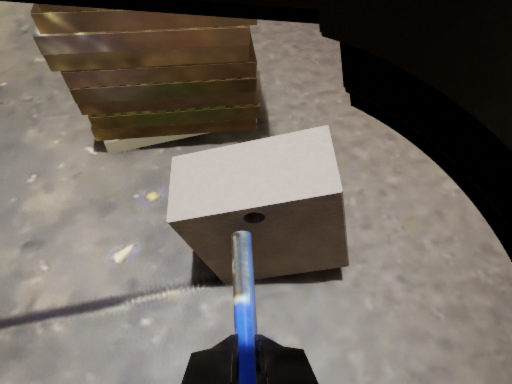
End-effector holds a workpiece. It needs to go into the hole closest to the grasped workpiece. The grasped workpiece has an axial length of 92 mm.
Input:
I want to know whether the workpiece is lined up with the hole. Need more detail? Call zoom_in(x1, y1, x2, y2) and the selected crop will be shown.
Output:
zoom_in(180, 170, 300, 290)
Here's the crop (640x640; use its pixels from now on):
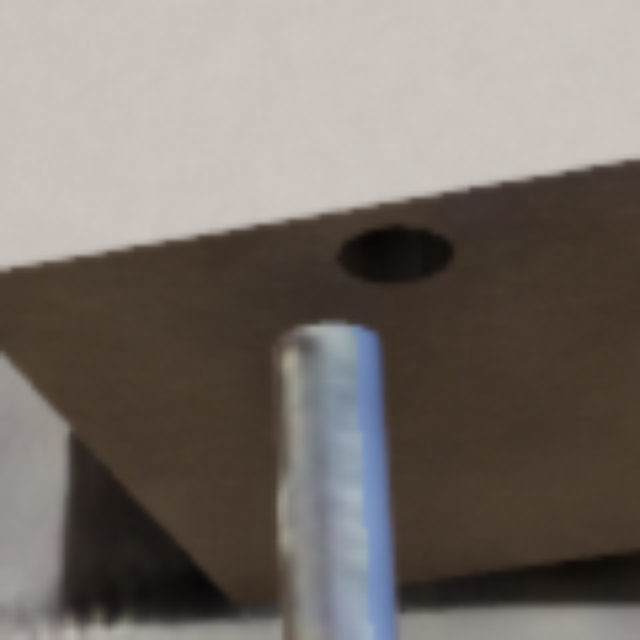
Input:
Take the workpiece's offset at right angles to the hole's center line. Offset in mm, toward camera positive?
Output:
-5 mm
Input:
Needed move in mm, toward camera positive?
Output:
5 mm
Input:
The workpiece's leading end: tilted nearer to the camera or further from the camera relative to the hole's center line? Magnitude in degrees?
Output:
3 degrees nearer
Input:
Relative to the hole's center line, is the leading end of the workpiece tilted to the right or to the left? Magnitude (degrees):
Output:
0 degrees
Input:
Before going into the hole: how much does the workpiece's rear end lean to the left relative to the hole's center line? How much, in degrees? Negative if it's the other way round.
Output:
0
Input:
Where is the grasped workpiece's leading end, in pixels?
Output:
x=327, y=345
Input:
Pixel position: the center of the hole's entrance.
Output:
x=395, y=255
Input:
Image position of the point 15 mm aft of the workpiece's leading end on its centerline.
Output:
x=336, y=530
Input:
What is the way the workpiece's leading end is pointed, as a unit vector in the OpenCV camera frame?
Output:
[-0.06, -0.86, 0.51]
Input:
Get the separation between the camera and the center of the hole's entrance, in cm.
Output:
15.5 cm
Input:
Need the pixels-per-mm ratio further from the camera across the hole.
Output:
6.4
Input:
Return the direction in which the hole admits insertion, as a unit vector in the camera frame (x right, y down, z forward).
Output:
[-0.06, -0.83, 0.55]
